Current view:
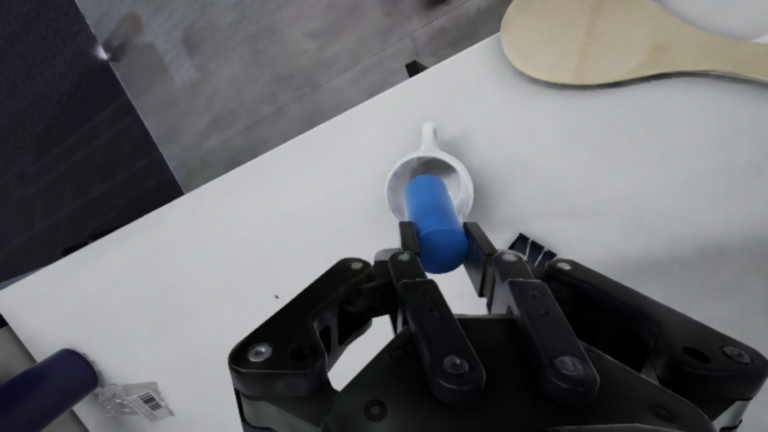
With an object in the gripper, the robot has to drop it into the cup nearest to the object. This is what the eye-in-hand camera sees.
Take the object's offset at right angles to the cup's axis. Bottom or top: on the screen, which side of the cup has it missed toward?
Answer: top
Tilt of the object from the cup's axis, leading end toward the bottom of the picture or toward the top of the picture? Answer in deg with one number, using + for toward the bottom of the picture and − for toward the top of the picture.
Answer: -12
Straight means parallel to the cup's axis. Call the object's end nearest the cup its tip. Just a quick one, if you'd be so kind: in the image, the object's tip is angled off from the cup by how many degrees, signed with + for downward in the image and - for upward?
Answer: -12°
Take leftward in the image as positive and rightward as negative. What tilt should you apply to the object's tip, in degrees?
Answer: -17°
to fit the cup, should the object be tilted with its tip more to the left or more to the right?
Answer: right
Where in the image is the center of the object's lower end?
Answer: (425, 194)
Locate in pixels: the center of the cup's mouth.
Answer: (426, 196)
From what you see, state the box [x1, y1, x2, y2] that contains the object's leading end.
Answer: [402, 174, 447, 213]
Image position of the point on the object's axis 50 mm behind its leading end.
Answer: (436, 239)
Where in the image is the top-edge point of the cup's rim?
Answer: (428, 156)
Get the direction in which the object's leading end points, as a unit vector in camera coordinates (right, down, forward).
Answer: [-0.01, -0.52, 0.85]
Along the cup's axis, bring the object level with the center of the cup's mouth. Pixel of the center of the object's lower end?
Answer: (429, 188)
